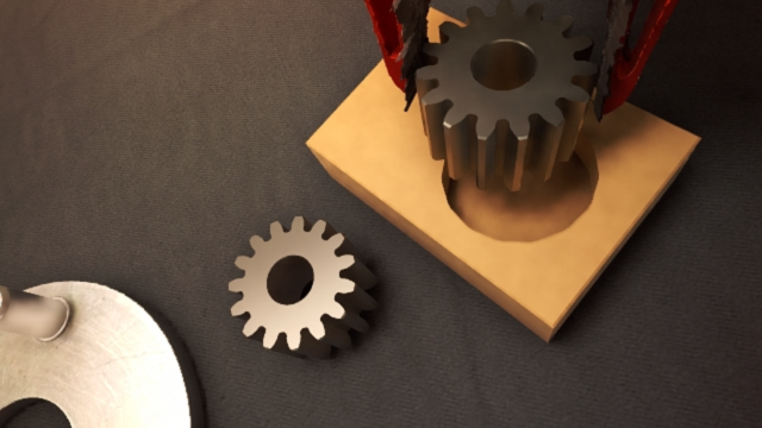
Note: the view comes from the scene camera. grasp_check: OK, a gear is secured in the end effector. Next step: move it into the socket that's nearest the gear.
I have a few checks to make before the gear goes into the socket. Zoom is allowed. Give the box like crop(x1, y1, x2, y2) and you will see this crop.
crop(330, 0, 660, 330)
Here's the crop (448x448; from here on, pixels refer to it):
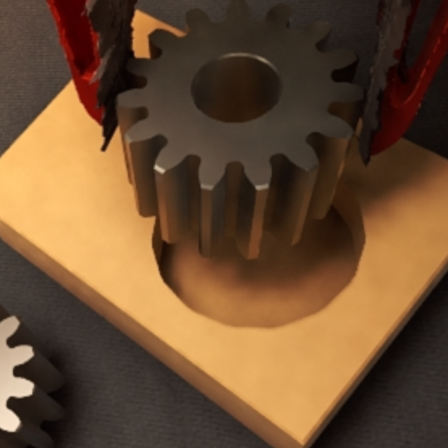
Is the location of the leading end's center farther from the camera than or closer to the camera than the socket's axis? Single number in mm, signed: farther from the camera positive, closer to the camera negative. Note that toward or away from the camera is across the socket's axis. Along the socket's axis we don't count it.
9.9
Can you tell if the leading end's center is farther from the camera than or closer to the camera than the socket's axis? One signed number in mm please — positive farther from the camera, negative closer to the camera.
9.9
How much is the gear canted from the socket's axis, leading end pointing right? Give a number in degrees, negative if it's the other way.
-4
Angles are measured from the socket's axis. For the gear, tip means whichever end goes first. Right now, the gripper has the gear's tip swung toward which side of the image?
Left
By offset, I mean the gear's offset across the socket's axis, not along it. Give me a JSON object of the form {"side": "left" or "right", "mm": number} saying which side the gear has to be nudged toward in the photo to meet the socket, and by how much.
{"side": "right", "mm": 4.3}
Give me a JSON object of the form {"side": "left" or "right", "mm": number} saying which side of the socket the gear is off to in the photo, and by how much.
{"side": "left", "mm": 4.3}
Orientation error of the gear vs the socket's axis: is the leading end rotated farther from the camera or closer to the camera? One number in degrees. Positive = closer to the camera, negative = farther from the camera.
3
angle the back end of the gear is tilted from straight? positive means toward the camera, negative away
-3°
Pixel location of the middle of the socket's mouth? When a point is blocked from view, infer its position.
(254, 232)
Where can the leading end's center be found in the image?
(230, 171)
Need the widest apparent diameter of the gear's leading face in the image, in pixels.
209
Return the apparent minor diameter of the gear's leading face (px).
169
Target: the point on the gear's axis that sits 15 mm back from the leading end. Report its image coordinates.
(233, 125)
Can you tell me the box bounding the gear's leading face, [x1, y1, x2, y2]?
[130, 91, 338, 260]
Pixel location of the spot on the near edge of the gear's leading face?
(233, 261)
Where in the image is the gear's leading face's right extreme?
(338, 166)
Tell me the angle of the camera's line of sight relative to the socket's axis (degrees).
27
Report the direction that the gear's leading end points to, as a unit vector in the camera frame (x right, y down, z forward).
[0.18, 0.42, 0.89]
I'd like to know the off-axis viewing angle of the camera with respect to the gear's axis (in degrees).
35
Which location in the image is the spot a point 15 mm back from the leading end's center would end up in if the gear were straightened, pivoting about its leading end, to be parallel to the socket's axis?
(227, 129)
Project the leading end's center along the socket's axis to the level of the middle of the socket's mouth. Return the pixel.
(232, 193)
